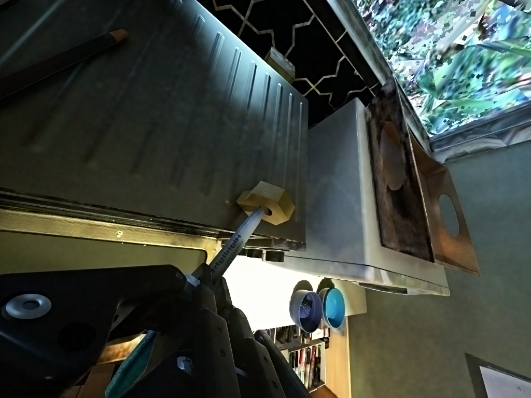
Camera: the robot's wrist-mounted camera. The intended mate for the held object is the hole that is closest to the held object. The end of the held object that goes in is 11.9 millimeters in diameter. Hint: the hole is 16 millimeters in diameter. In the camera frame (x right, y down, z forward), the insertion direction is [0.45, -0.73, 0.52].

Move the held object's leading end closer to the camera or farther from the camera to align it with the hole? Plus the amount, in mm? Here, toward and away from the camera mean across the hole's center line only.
Unclear from this view: probably between 10 mm closer and 0 mm. I'd look again from closer, or from another side.

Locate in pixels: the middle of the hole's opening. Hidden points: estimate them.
[265, 210]

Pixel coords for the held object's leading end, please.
[261, 210]

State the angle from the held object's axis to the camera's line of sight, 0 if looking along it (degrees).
62.9 deg

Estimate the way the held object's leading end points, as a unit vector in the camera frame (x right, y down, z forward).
[0.53, -0.67, 0.52]

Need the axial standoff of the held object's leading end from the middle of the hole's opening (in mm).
1 mm

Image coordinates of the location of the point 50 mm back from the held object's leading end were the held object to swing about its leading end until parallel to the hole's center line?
[234, 254]

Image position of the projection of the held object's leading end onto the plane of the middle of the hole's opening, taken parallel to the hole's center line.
[261, 209]

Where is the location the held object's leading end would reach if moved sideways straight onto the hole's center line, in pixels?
[264, 211]
